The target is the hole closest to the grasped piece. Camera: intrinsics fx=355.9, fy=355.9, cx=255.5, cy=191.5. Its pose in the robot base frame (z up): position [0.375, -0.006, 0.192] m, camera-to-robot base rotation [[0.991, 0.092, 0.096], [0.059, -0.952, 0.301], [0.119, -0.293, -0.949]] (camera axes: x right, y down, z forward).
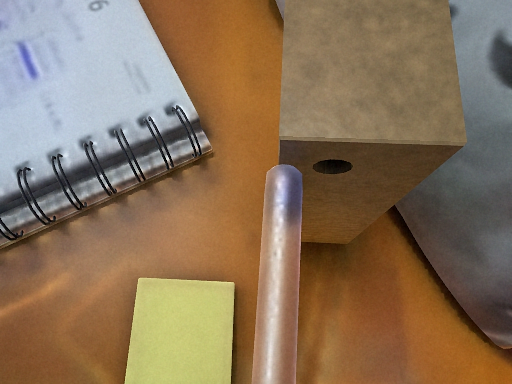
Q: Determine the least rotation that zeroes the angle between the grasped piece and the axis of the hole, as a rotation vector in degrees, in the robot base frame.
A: [-1, 0, 1]
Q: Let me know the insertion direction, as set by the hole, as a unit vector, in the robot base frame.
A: [0.00, 1.00, 0.00]
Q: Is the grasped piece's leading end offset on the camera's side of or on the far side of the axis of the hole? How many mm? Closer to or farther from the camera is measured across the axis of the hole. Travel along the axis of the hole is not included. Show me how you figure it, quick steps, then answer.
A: Leading end at [284, 168], hole at [332, 167]
Gap along the axis ≈ 1.5 mm
Pushed straight in, it lands at [284, 161]
Its miss has a component of 5.7 px towards the camera
Scale that way ≈ 1.91 px/mm
Offset = 5.7 / 1.91 = 3.0 mm
Final answer: 3.0 mm to the camera's side
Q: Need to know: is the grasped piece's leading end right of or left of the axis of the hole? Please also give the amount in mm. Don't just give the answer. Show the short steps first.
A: Leading end at [284, 168], hole at [332, 167]
Gap along the axis ≈ 1.5 mm
Pushed straight in, it lands at [284, 161]
Its miss has a component of 47.6 px left
Scale that way ≈ 5.07 px/mm
Offset = 47.6 / 5.07 = 9.4 mm
Final answer: 9.4 mm left
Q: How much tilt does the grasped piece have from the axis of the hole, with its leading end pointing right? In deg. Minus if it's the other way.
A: 1
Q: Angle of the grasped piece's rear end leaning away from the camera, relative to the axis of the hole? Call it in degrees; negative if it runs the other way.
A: 1
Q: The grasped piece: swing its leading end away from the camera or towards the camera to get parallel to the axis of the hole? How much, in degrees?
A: 1° away
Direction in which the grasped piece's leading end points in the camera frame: [0.07, -0.95, 0.29]
